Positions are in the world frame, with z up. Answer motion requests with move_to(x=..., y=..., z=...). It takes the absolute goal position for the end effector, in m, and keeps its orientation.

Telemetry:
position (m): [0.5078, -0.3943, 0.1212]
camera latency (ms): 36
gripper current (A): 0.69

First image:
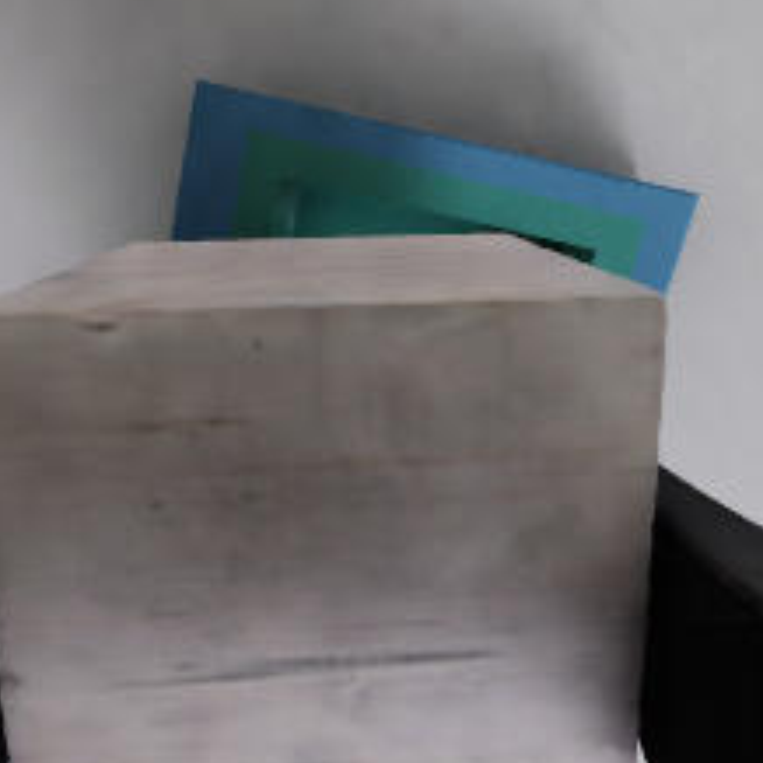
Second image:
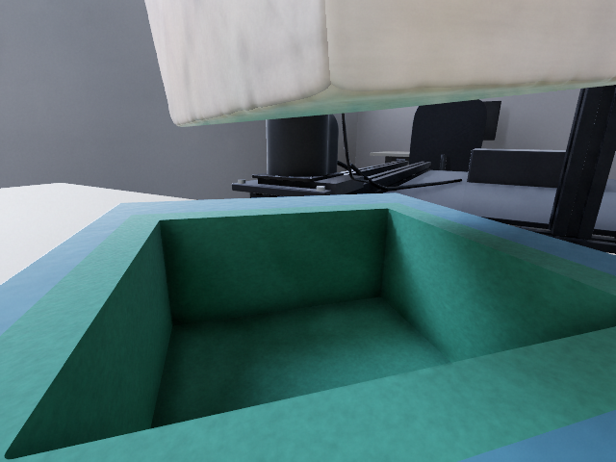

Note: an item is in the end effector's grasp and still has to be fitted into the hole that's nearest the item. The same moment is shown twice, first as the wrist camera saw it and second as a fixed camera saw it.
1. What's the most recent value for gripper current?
0.69 A
